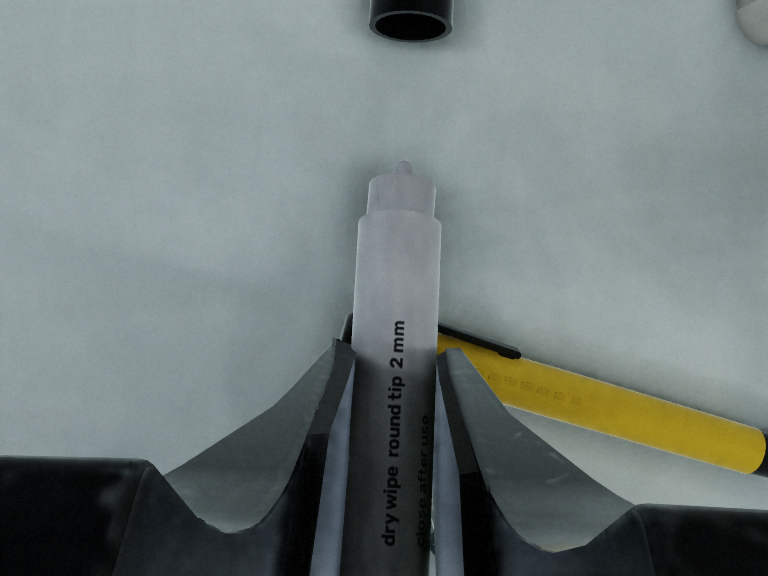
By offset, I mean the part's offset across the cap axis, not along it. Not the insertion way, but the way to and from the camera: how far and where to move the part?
3 mm farther from the camera
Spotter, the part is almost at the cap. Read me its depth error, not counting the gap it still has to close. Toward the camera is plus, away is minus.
+3 mm
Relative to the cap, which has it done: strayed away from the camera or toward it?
toward
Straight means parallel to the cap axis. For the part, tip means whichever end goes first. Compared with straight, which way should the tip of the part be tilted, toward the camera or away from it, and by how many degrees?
Toward the camera, 12°
